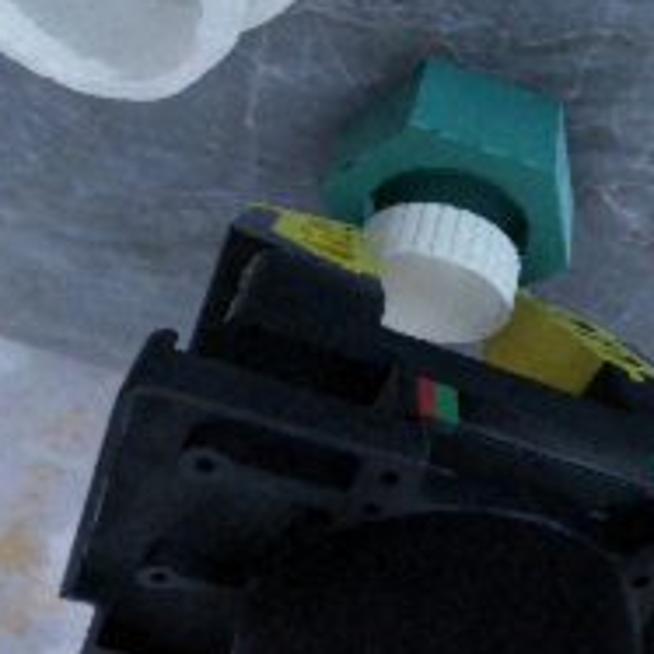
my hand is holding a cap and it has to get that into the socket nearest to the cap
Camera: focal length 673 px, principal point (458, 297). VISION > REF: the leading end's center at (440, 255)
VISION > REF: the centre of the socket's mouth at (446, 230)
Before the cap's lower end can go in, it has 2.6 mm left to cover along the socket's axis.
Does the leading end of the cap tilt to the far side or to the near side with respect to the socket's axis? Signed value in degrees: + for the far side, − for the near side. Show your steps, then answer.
If it were straight, the cap would be seen about 50° from end-on
It's seen about 55° from end-on
Its back end leans 55 - 50 = 5° to the far side, so its leading end points to the near side
=> -5
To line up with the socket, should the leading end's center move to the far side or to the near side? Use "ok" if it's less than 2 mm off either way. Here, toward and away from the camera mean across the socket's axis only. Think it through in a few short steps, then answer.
Leading end at (440, 255), socket at (446, 230)
Gap along the axis ≈ 2.6 mm
Pushed straight in, it lands at (441, 248)
Its miss has a component of 17.7 px to the far side
Scale that way ≈ 2.56 px/mm
Offset = 17.7 / 2.56 = 6.9 mm
=> Near side
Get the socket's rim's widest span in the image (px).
167 px
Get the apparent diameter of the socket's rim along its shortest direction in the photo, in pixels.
113 px
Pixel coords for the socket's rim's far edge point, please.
(435, 281)
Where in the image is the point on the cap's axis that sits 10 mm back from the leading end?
(432, 287)
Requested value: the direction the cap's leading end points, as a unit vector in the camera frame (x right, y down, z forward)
[0.18, -0.83, 0.53]
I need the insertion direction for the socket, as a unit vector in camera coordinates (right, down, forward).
[0.14, -0.79, 0.60]
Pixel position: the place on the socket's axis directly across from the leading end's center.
(444, 238)
